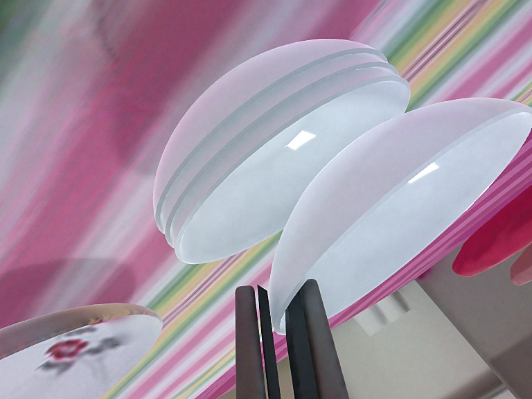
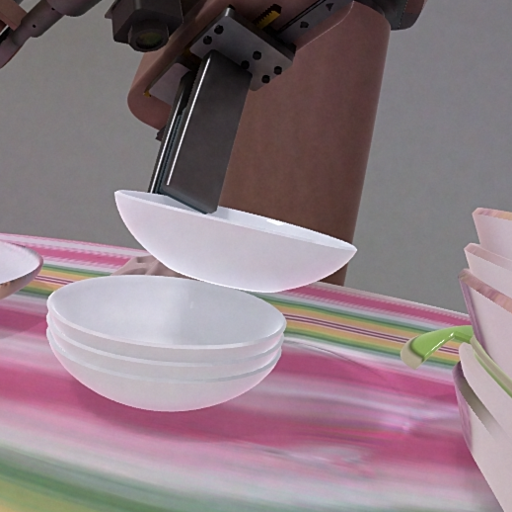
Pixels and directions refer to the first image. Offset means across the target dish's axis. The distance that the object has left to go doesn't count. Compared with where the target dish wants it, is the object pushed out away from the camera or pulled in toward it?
Pulled in
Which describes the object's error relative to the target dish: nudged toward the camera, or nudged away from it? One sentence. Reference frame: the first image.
It's nudged toward the camera.
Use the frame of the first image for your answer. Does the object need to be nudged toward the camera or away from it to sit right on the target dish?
Away from it
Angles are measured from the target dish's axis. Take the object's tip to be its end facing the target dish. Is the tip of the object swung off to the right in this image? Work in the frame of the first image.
No.
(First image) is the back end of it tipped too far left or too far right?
right
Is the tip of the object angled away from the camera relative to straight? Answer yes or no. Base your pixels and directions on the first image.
yes
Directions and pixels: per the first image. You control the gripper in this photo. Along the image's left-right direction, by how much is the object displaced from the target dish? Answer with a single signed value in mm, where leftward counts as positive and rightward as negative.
-12.4 mm
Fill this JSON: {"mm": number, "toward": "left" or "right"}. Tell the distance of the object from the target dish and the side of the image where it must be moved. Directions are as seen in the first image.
{"mm": 12.4, "toward": "left"}
